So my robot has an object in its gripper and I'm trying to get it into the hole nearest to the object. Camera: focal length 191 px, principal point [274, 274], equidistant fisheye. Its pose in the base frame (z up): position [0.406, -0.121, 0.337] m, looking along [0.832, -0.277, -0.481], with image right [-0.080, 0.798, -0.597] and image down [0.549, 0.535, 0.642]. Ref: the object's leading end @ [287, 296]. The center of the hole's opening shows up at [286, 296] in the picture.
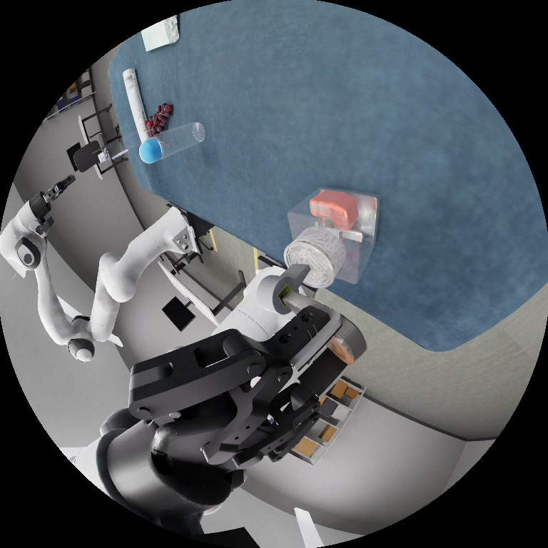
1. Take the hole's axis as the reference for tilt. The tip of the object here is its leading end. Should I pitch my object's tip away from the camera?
No.
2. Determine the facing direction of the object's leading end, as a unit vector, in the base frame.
[0.59, -0.73, -0.34]
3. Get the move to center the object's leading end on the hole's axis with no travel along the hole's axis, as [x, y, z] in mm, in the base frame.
[1.6, 1.3, -1.3]
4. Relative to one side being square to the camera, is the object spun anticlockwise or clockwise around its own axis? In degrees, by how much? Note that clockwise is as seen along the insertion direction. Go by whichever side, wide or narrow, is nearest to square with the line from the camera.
18 degrees clockwise
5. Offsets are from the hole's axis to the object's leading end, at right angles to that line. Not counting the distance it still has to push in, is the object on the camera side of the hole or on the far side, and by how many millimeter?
On the camera side, 2.4 mm.
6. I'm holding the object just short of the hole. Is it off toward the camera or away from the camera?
It's off toward the camera.
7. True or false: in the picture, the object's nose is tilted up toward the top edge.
True
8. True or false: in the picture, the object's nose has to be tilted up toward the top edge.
False
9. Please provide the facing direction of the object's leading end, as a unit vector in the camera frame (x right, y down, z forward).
[-0.43, -0.29, 0.86]
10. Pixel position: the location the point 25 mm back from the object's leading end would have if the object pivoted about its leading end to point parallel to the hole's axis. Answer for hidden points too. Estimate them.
[309, 300]
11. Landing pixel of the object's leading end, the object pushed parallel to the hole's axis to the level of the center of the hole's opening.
[284, 295]
